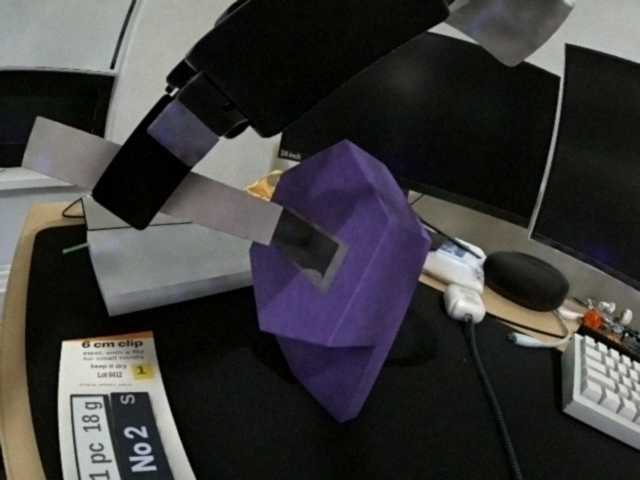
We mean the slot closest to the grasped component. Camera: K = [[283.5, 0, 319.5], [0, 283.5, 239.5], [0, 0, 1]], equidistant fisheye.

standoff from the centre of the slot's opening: 19.2 mm
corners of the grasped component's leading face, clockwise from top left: (240, 193), (284, 207), (269, 246), (230, 221)
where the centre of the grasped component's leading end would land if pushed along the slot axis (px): (286, 226)
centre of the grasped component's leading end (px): (252, 215)

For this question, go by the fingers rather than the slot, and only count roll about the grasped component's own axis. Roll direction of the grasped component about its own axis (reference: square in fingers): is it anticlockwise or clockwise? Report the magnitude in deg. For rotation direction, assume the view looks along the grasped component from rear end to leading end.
anticlockwise, 13 deg
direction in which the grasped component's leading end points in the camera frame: [0.74, 0.25, 0.63]

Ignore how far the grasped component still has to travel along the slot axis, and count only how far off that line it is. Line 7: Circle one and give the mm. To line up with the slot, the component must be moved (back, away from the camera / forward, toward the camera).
Forward, toward the camera, 13.1 mm

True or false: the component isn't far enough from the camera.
False
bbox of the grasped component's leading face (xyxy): [230, 193, 284, 246]
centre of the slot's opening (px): (298, 240)
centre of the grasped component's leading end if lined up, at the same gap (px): (261, 228)
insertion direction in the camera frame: [0.75, 0.24, 0.62]
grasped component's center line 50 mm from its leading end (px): (145, 178)

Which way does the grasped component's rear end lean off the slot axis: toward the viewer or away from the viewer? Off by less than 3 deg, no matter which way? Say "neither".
neither

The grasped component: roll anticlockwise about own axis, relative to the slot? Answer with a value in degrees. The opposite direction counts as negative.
8

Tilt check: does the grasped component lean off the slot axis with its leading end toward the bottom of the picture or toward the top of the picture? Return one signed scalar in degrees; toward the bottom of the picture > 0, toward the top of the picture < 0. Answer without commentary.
1

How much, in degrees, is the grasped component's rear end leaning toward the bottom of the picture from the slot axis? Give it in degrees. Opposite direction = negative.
-1
